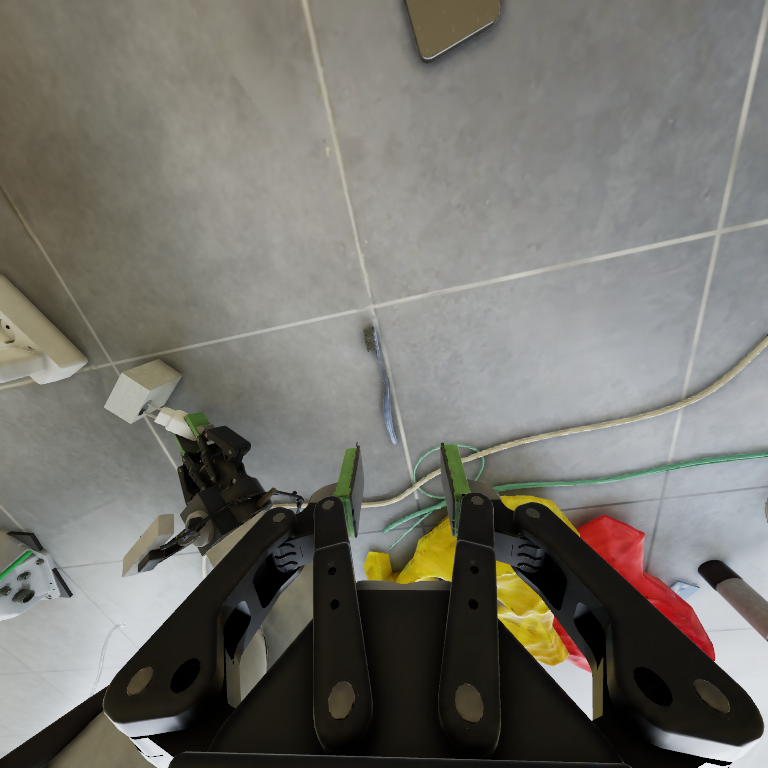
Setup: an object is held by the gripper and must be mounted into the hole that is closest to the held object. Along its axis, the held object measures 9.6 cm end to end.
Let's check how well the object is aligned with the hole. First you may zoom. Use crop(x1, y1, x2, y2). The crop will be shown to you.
crop(100, 350, 200, 450)
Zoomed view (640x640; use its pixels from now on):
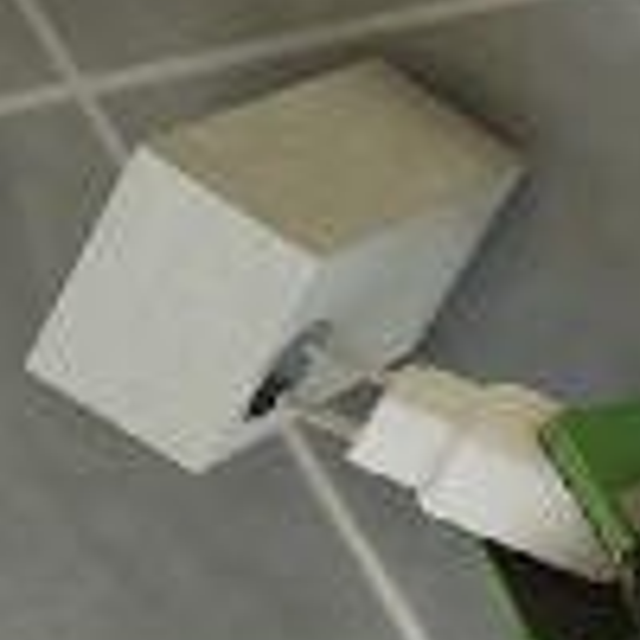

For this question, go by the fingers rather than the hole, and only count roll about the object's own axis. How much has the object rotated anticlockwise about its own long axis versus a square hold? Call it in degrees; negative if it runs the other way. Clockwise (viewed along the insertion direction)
3

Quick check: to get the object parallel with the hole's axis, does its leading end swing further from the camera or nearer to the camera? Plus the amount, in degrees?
Further, 8°
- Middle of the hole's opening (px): (288, 370)
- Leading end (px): (294, 370)
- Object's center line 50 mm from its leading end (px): (537, 476)
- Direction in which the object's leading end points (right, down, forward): [-0.75, -0.52, -0.42]
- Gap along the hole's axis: 0.9 mm
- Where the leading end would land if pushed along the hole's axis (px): (290, 368)
